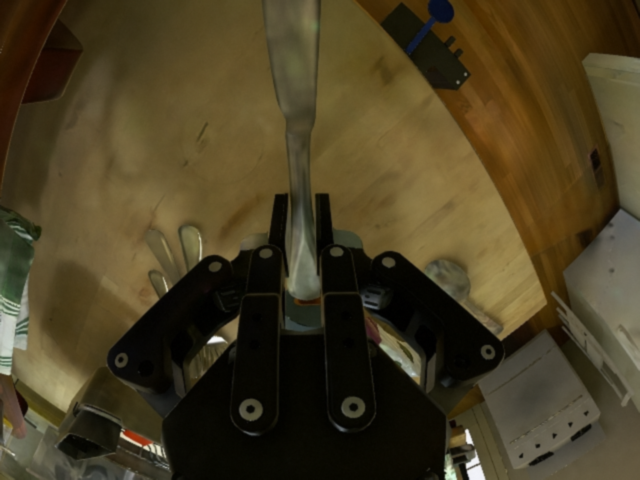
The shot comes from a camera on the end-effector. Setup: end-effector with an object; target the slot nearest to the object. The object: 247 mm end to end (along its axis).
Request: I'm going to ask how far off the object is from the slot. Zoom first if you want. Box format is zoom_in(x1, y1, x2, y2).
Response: zoom_in(180, 180, 410, 410)
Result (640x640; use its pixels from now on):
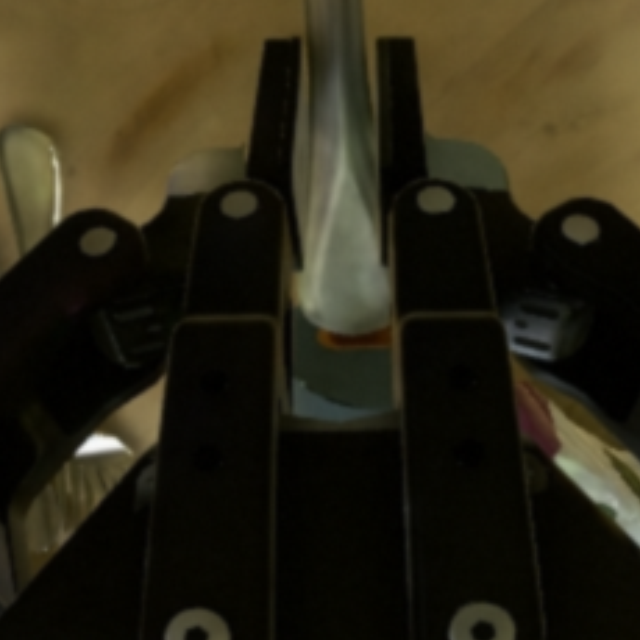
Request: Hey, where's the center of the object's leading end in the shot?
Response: x=355, y=330
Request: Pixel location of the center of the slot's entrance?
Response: x=382, y=334
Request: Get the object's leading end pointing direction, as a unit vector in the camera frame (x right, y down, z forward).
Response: [0.01, 0.75, 0.67]
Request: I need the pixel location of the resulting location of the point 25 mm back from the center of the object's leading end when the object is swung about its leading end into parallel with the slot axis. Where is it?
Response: x=351, y=249
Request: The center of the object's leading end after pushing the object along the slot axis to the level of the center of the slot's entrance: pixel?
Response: x=357, y=366
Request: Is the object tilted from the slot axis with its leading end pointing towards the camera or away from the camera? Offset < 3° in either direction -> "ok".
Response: Away
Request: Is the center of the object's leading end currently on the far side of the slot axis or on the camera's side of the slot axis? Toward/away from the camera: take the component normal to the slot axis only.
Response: Camera's side
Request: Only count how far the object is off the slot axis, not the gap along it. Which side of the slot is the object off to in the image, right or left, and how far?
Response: Left, 6.8 mm
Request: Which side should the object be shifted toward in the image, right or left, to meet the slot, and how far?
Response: Right, 6.8 mm
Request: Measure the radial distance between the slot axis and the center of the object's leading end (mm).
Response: 13.8
